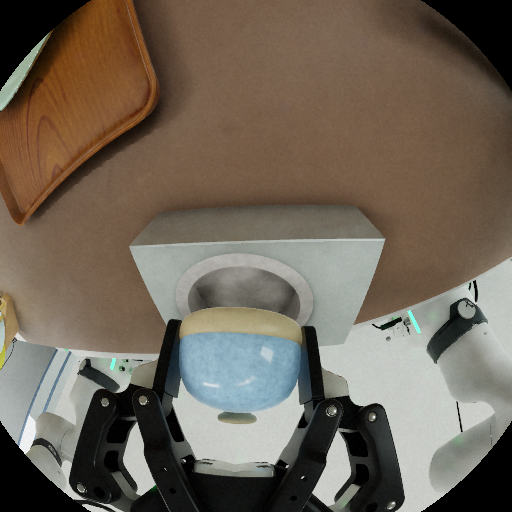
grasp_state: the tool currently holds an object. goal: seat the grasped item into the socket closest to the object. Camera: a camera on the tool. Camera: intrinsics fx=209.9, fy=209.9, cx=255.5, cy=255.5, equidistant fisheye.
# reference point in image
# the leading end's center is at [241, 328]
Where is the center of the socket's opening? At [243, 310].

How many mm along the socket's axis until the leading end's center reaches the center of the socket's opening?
12 mm

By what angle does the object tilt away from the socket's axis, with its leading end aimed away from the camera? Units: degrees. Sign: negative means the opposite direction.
-17

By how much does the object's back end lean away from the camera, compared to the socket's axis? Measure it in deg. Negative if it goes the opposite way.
17

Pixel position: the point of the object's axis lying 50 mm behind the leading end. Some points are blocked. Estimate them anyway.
[237, 420]

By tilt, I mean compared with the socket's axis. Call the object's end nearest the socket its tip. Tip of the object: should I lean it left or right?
Right.

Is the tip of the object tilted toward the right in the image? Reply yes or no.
no

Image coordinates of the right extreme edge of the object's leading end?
[297, 330]

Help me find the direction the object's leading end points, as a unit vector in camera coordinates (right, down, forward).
[0.02, -0.79, 0.61]

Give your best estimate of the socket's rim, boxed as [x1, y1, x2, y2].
[187, 266, 300, 340]

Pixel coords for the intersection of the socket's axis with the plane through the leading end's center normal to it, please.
[241, 328]

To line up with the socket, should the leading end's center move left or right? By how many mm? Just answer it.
0 mm

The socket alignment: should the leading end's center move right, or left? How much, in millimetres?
0 mm

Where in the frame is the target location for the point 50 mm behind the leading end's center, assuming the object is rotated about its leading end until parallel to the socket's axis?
[233, 419]

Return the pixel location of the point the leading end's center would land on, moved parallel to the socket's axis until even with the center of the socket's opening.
[242, 311]

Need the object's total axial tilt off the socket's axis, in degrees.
17°
